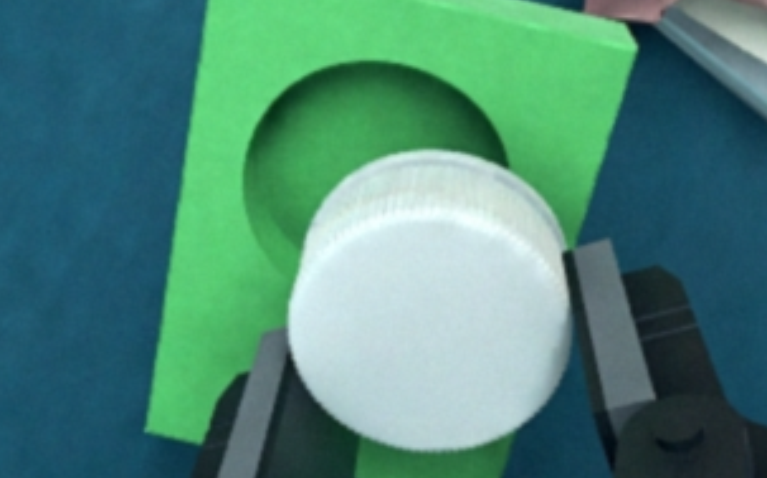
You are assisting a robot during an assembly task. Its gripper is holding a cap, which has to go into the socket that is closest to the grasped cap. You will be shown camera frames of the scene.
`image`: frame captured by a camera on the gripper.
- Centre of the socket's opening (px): x=375, y=193
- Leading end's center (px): x=434, y=273
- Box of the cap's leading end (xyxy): [303, 149, 568, 384]
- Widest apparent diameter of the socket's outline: 270 px
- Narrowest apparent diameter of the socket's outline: 249 px
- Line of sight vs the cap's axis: 28 deg
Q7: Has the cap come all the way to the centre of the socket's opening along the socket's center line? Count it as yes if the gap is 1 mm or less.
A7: No
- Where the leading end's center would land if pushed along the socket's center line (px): x=436, y=256
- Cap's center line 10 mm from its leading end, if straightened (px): x=430, y=305
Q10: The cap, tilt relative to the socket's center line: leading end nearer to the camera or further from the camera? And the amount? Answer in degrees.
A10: 2 deg nearer
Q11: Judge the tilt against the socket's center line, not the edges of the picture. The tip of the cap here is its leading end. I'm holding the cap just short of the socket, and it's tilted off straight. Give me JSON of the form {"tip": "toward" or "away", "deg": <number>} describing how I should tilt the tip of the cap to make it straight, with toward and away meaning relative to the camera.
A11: {"tip": "away", "deg": 2}
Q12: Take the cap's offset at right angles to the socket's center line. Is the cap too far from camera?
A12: Yes
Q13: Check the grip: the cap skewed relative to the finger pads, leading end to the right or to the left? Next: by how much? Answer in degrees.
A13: 0 deg
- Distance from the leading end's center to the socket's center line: 13.2 mm
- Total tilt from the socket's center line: 2 deg
